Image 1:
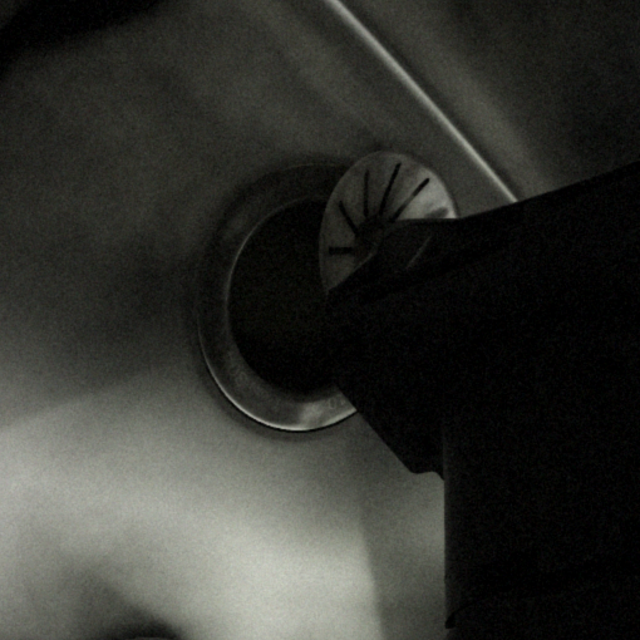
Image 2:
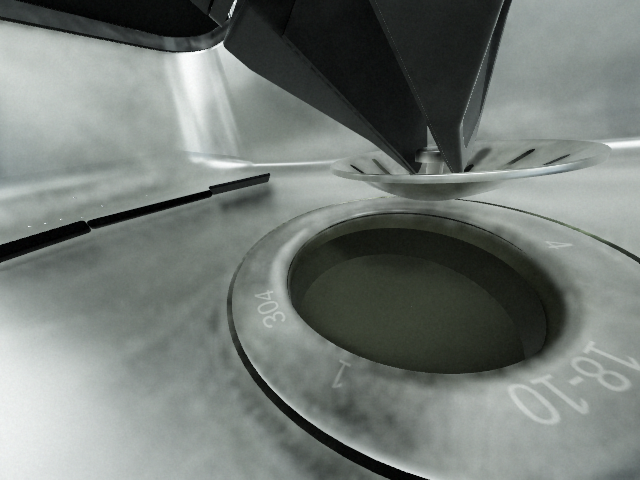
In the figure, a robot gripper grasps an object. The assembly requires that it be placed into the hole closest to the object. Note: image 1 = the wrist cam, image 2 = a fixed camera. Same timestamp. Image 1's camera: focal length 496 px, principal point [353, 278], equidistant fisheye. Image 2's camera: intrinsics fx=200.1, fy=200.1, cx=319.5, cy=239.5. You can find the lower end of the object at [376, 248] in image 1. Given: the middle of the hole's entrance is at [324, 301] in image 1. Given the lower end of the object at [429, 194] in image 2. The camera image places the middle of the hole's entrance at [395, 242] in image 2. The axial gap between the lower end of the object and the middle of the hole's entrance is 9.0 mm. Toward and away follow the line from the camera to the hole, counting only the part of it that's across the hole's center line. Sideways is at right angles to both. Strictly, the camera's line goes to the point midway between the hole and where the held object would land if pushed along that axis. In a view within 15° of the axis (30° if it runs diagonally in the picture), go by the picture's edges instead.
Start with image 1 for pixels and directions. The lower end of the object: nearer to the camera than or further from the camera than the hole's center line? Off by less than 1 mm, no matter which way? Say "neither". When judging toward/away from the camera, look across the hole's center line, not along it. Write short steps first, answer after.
Image 1: leading end at [376, 248], hole at [324, 301]
Image 2: leading end at [429, 194], hole at [395, 242]
Let g be the gap along the axis, d the offset away from image 1's camera, and s the offset downward in image 1
s ≈ -25.2 mm
In image 1 it looks 17.2 mm out along the axis: 0.6 g + 0.79 d + 0.08 s = 17.2
In image 2 it looks 21.5 mm out along the axis: 0.87 g + 0.08 d - 0.48 s = 21.5
Solving: g = 9.2 mm, d = 17.3 mm
Answer: Further

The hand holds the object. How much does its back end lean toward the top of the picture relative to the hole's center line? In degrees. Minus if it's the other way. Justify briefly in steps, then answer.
Leading end at [376, 248]
10 mm back along its center line: [392, 249]
If it were straight, that would be at [392, 249]
The difference has a component of 0.2 px toward the top of the picture
At about 2.39 px/mm, that's 0.2 / 2.39 = 0.1 mm
Its back end leans asin(0.1 / 10) = 1° that way, so its leading end points toward the bottom of the picture
Answer: 1

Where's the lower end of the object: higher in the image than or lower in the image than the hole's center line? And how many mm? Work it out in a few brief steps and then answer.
Leading end at [376, 248], hole at [324, 301]
Gap along the axis ≈ 9.0 mm
Pushed straight in, it lands at [362, 247]
Its miss has a component of 58.0 px toward the top of the picture
Scale that way ≈ 2.3 px/mm
Offset = 58.0 / 2.3 = 25.2 mm
Answer: 25.2 mm higher
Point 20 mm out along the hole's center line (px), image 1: [355, 307]
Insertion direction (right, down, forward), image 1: [-0.64, -0.08, 0.77]
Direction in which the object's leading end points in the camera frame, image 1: [-0.65, -0.08, 0.76]
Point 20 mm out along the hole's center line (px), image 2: [398, 187]
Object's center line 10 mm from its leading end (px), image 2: [432, 170]
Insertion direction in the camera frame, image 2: [0.13, 0.88, 0.46]
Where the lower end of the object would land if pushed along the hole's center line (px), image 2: [427, 213]

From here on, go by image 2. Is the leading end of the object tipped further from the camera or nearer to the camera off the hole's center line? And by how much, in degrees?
1° nearer
